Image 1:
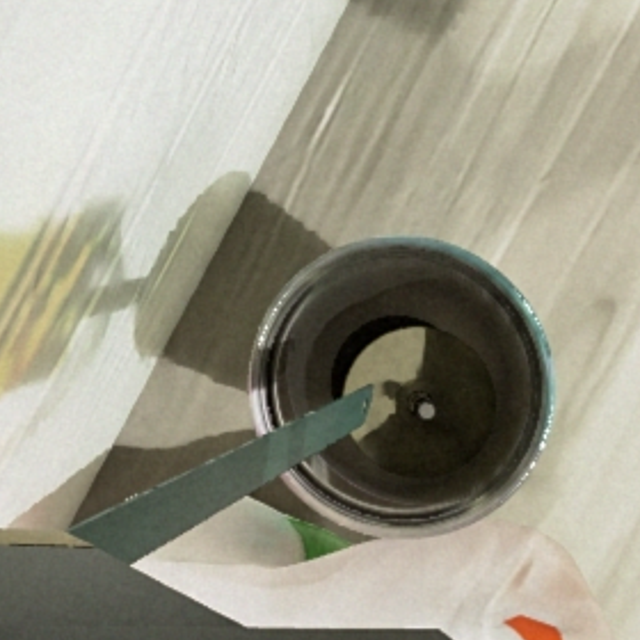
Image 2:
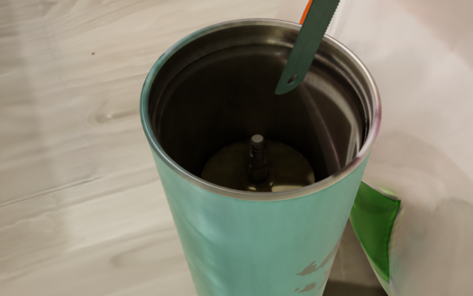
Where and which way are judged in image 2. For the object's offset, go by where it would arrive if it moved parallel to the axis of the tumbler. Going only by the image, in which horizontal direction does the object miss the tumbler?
Rightward
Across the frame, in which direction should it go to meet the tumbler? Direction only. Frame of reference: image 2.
left
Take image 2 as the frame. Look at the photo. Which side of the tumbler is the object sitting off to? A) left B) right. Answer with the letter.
B
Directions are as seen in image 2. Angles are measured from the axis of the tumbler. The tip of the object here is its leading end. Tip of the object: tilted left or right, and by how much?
Left by 12°
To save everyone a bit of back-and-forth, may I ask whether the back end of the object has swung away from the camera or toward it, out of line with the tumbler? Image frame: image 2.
Toward
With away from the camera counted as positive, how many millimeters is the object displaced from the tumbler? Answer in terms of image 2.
-2 mm
